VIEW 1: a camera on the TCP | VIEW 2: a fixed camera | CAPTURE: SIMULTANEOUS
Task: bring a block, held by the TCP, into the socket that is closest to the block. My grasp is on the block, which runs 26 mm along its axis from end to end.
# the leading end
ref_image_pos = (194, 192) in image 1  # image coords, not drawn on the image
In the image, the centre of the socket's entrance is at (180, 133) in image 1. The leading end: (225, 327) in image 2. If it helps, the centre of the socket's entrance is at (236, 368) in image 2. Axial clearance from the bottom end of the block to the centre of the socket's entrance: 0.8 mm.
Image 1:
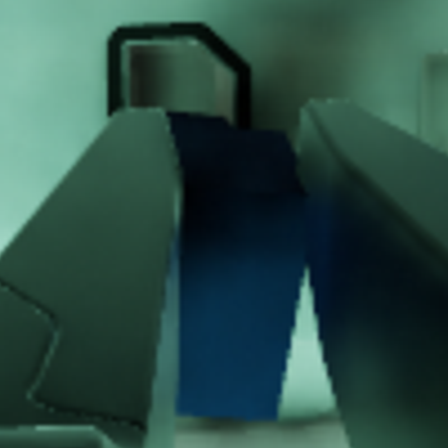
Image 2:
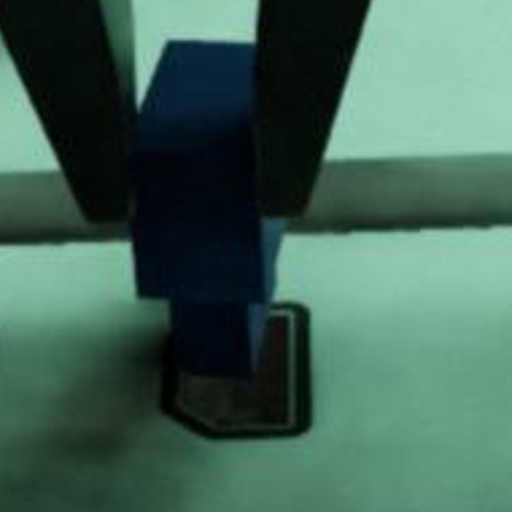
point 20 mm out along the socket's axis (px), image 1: (204, 215)
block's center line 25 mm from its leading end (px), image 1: (224, 301)
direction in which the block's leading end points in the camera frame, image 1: [0.00, -0.23, 0.97]
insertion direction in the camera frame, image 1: [-0.01, -0.26, 0.97]
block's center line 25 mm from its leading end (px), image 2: (210, 105)
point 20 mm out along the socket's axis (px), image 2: (224, 187)
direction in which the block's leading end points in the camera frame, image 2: [0.04, 0.87, 0.50]
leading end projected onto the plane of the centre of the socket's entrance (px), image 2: (225, 333)
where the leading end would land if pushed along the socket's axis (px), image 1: (193, 189)
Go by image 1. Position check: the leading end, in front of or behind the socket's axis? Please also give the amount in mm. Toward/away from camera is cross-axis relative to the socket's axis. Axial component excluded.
behind, 6.2 mm
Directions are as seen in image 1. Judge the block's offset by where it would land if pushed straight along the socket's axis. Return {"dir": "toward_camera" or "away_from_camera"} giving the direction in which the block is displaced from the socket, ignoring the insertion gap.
{"dir": "away_from_camera"}
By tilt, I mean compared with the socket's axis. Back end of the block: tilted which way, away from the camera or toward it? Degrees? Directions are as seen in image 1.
Toward the camera, 2°
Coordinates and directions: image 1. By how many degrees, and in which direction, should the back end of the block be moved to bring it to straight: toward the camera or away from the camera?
2°, away from the camera
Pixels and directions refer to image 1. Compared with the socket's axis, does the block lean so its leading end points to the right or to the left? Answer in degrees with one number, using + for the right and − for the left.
0
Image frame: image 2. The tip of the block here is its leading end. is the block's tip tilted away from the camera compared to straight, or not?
yes
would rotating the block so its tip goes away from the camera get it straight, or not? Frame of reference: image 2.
no
